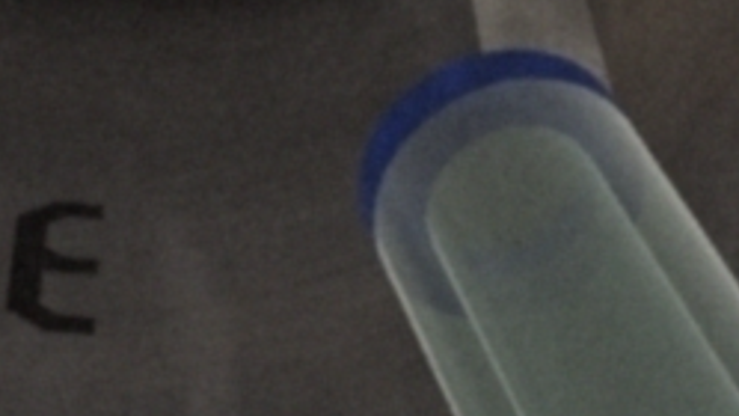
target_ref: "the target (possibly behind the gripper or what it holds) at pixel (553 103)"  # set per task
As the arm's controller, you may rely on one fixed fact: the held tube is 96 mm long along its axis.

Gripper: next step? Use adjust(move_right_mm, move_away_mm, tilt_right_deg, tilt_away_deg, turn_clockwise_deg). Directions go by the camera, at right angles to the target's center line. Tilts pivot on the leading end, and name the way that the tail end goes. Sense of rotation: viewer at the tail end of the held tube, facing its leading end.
adjust(7.2, -1.0, -11, -3, 0)
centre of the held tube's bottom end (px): x=494, y=171
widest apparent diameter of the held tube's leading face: 280 px
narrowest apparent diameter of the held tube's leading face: 226 px
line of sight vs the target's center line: 31°
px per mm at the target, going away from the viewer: 8.4
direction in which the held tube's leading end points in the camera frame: [-0.37, -0.53, 0.76]
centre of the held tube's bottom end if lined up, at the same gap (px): x=563, y=147
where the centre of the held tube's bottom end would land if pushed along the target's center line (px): x=486, y=125
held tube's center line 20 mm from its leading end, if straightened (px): x=515, y=283
